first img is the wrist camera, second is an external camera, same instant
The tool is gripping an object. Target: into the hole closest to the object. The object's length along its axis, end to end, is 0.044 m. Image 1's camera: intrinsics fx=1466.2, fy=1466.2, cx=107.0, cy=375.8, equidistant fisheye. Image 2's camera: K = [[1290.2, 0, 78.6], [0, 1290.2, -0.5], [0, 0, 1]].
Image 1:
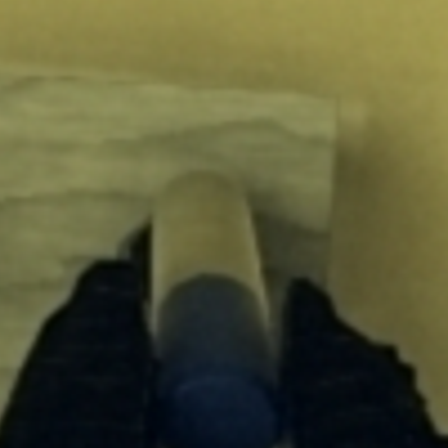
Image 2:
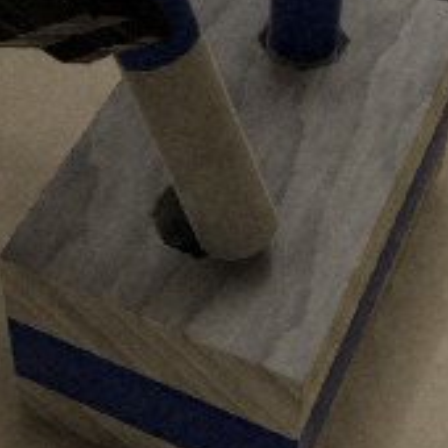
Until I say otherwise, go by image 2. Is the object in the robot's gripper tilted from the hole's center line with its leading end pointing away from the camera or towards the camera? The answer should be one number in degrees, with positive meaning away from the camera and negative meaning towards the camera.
-6
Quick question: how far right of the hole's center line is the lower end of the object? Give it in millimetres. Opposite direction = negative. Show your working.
Leading end at x=239, y=231, hole at x=200, y=215
Gap along the axis ≈ 2.9 mm
Pushed straight in, it lands at x=238, y=247
Its miss has a component of 39.1 px right
Scale that way ≈ 9.06 px/mm
Offset = 39.1 / 9.06 = 4.3 mm
Answer: 4.3
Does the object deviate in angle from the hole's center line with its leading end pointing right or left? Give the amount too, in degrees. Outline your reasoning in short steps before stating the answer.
Leading end at x=239, y=231
20 mm back along its center line: x=179, y=94
If it were straight, that would be at x=245, y=102
The difference has a component of 65.8 px left
At about 10.14 px/mm, that's 65.8 / 10.14 = 6.5 mm
Its back end leans asin(6.5 / 20) = 19° that way, so its leading end points right
Answer: 19° right
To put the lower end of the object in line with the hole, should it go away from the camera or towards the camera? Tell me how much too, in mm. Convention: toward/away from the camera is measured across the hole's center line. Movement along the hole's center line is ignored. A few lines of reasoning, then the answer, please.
Leading end at x=239, y=231, hole at x=200, y=215
Gap along the axis ≈ 2.9 mm
Pushed straight in, it lands at x=238, y=247
Its miss has a component of 30.1 px towards the camera
Scale that way ≈ 7.16 px/mm
Offset = 30.1 / 7.16 = 4.2 mm
Answer: 4.2 mm away
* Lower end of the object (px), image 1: x=200, y=213
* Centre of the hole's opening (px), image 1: x=172, y=270
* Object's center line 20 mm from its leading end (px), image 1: x=208, y=293
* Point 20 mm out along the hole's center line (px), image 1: x=173, y=275
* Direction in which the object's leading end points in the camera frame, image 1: [0.03, -0.43, 0.90]
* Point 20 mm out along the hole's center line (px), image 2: x=202, y=91
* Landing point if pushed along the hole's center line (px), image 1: x=200, y=214
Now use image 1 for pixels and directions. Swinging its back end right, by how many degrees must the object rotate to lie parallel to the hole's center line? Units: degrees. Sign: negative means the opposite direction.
-1
